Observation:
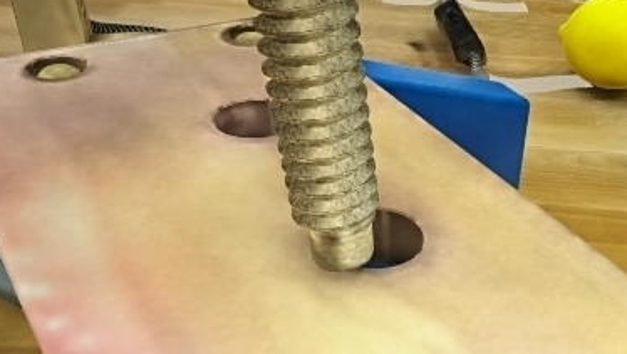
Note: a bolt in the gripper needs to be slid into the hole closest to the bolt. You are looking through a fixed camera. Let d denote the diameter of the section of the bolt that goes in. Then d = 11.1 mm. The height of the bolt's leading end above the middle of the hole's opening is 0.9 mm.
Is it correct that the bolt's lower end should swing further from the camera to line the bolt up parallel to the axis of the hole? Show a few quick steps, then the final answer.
Lower end at (343, 255)
30 mm back along its center line: (309, 39)
If it were straight, that would be at (330, 43)
The difference has a component of 4.6 px further from the camera
At about 3.67 px/mm, that's 4.6 / 3.67 = 1.3 mm
Its top leans asin(1.3 / 30) = 2° that way, so its lower end points nearer to the camera
Answer: Yes

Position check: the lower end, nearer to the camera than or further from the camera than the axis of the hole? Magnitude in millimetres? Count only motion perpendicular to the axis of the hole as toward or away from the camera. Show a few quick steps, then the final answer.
Lower end at (343, 255), hole at (375, 236)
Gap along the axis ≈ 0.9 mm
Pushed straight in, it lands at (343, 260)
Its miss has a component of 23.7 px nearer to the camera
Scale that way ≈ 4.36 px/mm
Offset = 23.7 / 4.36 = 5.4 mm
Answer: Nearer, 5.4 mm

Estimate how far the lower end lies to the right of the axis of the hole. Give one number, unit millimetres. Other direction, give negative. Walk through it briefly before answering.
Lower end at (343, 255), hole at (375, 236)
Gap along the axis ≈ 0.9 mm
Pushed straight in, it lands at (343, 260)
Its miss has a component of 32.3 px to the left
Scale that way ≈ 7.15 px/mm
Offset = 32.3 / 7.15 = 4.5 mm
Answer: -4.5

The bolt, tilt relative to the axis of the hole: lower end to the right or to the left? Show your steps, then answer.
Lower end at (343, 255)
30 mm back along its center line: (309, 39)
If it were straight, that would be at (330, 43)
The difference has a component of 21.6 px to the left
At about 9.32 px/mm, that's 21.6 / 9.32 = 2.3 mm
Its top leans asin(2.3 / 30) = 4° that way, so its lower end points to the right
Answer: Right
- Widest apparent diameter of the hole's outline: 99 px
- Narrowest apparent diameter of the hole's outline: 58 px
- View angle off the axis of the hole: 53°
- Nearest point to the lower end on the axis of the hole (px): (375, 231)
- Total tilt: 5°
